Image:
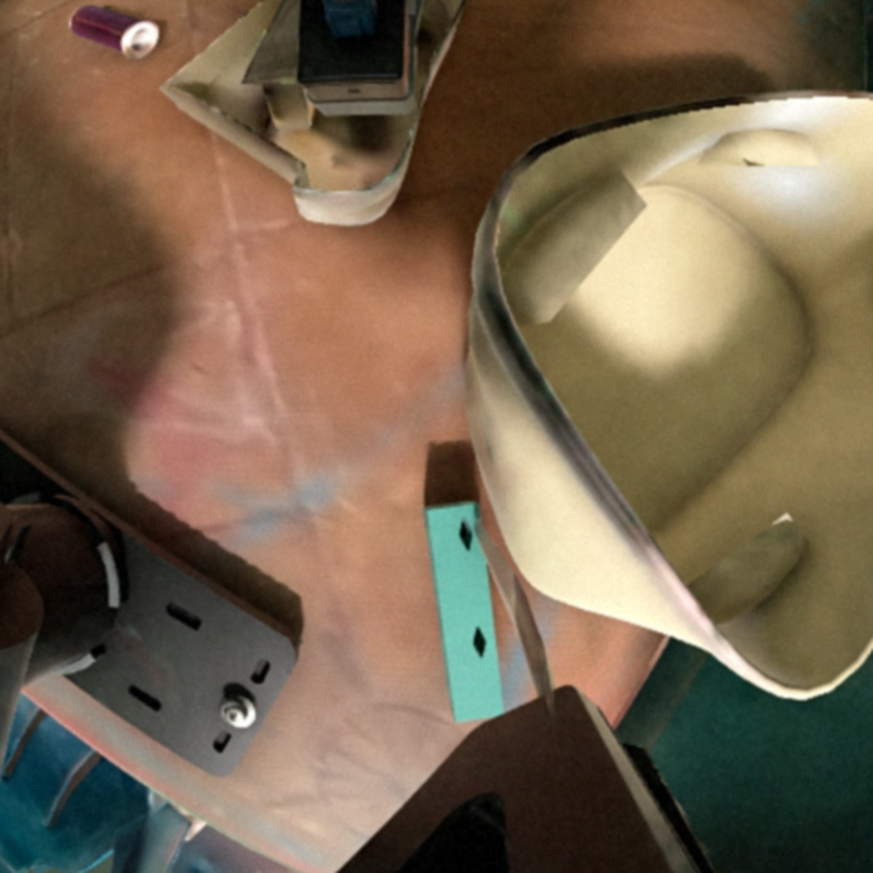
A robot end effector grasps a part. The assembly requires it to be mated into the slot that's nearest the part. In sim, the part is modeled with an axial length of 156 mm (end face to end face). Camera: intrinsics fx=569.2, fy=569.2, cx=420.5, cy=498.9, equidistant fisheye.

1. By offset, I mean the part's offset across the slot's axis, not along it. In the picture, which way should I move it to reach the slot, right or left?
left
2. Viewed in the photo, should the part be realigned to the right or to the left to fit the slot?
Left
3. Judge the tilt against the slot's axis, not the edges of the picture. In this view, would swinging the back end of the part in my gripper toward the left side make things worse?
Yes
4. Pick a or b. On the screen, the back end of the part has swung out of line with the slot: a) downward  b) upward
a
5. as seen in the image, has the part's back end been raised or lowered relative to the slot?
it's been lowered.
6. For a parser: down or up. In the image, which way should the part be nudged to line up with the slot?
down
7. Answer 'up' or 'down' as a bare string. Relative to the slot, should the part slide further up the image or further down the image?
down
